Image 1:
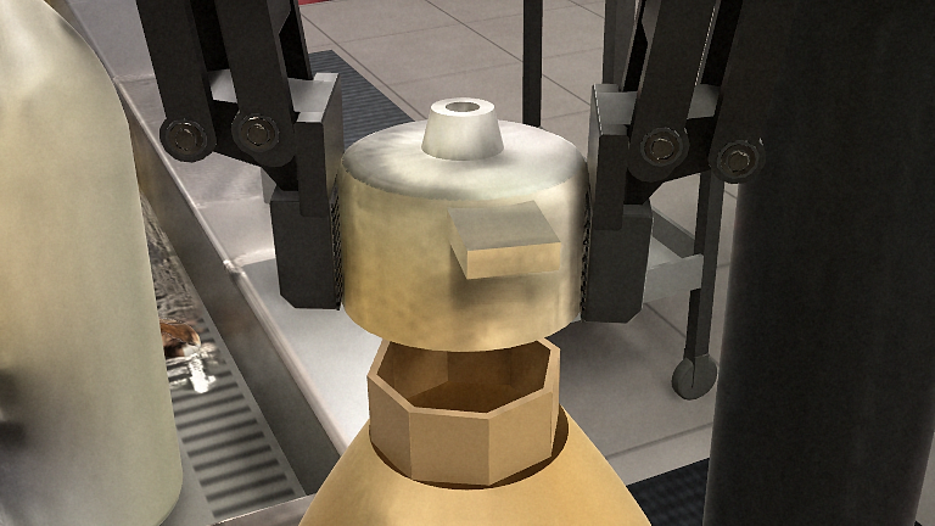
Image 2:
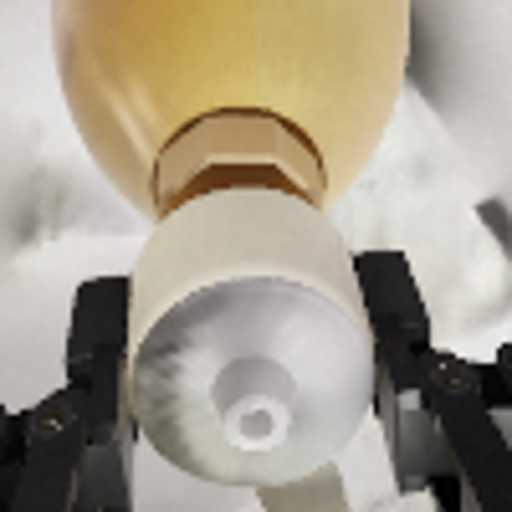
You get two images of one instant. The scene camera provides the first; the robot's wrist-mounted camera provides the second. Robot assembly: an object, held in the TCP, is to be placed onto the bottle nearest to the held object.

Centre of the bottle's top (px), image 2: [239, 228]
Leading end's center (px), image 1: [462, 300]
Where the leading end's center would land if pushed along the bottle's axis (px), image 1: [464, 368]

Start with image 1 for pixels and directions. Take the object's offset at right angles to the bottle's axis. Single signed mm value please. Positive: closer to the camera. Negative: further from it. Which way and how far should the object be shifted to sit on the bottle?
-2

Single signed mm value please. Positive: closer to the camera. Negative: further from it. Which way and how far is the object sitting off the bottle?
2
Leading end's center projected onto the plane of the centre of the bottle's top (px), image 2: [240, 237]

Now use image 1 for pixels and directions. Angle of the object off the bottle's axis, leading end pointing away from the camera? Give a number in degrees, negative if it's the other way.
-5

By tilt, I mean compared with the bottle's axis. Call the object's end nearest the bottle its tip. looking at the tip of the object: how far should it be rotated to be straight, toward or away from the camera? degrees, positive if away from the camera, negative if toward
+5°
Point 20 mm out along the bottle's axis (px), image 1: [462, 251]
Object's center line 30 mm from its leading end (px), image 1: [462, 111]
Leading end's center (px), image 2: [243, 285]

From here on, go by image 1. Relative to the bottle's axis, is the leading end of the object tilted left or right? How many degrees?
Left, 1 deg

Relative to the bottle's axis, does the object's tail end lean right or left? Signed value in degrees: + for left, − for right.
-1
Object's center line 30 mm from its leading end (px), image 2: [255, 417]
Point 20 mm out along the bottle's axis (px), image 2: [245, 307]
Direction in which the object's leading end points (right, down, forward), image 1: [0.00, 0.91, 0.40]
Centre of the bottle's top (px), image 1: [465, 361]

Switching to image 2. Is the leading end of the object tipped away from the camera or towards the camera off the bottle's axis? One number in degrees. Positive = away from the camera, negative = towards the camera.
5
